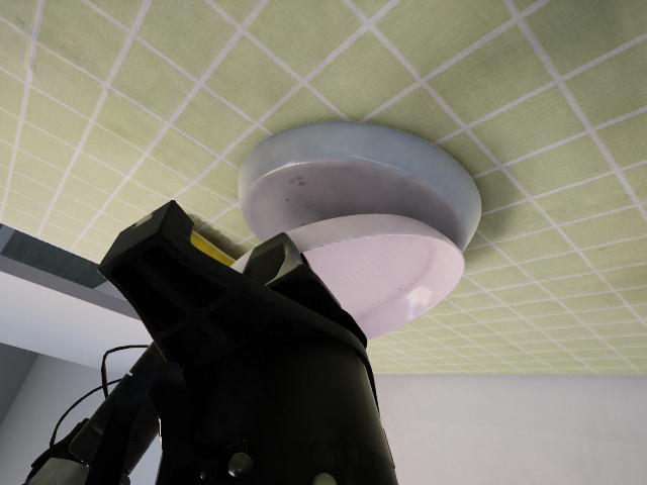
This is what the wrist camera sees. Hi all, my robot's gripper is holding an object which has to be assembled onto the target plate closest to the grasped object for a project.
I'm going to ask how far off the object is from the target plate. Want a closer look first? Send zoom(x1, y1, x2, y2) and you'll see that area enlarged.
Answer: zoom(160, 60, 550, 450)
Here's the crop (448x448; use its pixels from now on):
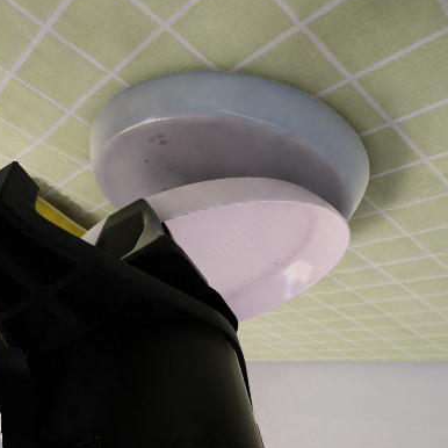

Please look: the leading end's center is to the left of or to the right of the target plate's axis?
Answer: left

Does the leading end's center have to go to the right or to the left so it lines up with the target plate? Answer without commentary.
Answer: right

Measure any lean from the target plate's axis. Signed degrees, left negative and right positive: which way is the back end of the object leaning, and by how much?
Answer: +24.2°

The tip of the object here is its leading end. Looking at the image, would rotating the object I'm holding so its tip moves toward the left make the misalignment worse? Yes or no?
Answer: Yes

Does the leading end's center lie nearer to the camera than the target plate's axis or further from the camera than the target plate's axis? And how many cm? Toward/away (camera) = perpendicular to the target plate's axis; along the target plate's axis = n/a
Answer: further, 1.1 cm

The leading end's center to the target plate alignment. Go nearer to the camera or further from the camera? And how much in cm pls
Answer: nearer, 1.1 cm

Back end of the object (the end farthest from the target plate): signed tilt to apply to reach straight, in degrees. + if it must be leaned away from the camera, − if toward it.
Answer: 5.0°

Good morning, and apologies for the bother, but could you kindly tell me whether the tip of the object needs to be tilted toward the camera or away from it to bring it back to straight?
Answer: Toward
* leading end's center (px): (196, 256)
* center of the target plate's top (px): (218, 202)
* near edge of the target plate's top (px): (235, 119)
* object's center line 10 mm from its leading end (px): (199, 270)
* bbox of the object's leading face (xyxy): [62, 174, 320, 310]
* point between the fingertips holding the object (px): (132, 220)
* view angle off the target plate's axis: 59.7°
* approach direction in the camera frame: [0.19, -0.86, 0.48]
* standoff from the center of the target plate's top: 3.6 cm
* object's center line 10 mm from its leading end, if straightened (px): (193, 271)
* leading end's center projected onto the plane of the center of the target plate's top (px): (205, 208)
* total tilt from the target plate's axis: 24.7°
